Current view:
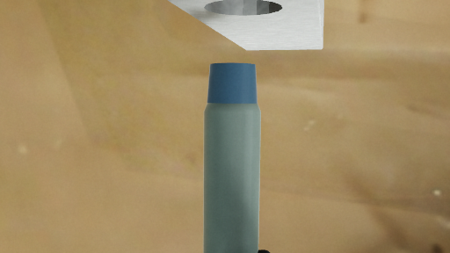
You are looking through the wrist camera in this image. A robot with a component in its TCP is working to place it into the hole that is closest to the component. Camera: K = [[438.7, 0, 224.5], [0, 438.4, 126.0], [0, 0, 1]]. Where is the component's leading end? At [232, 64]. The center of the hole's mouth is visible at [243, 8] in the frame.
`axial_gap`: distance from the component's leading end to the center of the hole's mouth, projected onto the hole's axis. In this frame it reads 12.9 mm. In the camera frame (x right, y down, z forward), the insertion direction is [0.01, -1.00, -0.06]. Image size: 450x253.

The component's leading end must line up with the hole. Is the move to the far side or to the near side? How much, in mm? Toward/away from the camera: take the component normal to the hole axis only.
near side, 0.5 mm

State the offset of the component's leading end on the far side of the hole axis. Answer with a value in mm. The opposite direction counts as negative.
0.5

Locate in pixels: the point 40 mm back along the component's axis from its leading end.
[230, 232]

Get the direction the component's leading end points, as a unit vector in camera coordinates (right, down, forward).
[0.01, -1.00, -0.07]

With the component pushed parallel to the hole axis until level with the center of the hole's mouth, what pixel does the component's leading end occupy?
[233, 8]
